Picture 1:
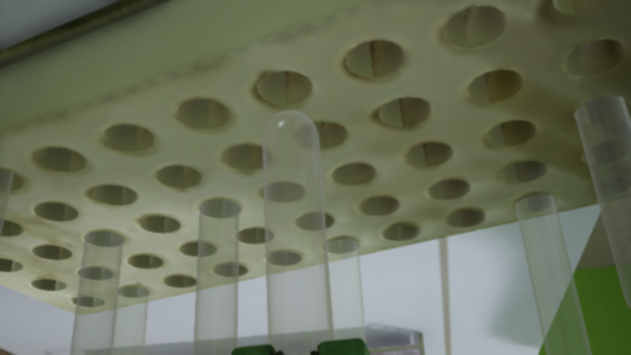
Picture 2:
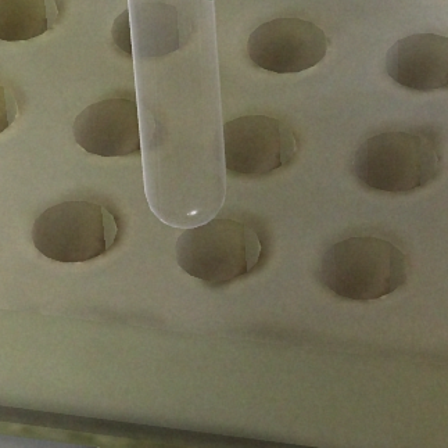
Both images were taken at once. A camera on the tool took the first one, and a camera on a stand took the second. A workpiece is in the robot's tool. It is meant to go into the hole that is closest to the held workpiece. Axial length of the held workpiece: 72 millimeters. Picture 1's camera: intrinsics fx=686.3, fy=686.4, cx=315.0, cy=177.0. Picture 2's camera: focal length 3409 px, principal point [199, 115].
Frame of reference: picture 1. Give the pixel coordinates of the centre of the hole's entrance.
[285, 88]
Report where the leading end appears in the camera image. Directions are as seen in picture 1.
[289, 114]
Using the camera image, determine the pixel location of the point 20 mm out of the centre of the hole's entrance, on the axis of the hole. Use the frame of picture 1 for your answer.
[287, 167]
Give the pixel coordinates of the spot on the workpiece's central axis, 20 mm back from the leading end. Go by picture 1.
[293, 202]
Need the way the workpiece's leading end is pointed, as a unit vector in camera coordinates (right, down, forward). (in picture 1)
[-0.06, -0.88, 0.46]
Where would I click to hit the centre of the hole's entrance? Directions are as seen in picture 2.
[217, 249]
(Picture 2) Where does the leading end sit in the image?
[187, 217]
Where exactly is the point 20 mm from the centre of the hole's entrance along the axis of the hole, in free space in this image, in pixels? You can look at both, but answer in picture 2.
[210, 149]
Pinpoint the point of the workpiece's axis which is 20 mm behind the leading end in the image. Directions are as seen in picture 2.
[179, 111]
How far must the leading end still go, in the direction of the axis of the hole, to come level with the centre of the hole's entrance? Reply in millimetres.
10 mm
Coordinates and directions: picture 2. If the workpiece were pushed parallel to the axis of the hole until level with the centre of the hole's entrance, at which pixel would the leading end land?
[191, 267]
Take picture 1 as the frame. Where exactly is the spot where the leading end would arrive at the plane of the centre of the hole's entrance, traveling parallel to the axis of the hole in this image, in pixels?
[288, 74]
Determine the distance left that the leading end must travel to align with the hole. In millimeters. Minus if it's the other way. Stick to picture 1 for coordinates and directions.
1
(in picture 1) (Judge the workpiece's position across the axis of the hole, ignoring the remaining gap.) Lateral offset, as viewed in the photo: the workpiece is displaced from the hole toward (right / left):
Right
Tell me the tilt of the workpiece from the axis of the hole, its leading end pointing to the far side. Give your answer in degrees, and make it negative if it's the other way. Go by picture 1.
-1.3
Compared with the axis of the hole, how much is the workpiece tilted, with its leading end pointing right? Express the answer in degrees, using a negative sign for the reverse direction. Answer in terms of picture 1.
-1.2
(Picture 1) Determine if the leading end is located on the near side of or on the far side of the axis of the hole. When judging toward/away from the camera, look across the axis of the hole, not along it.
near side
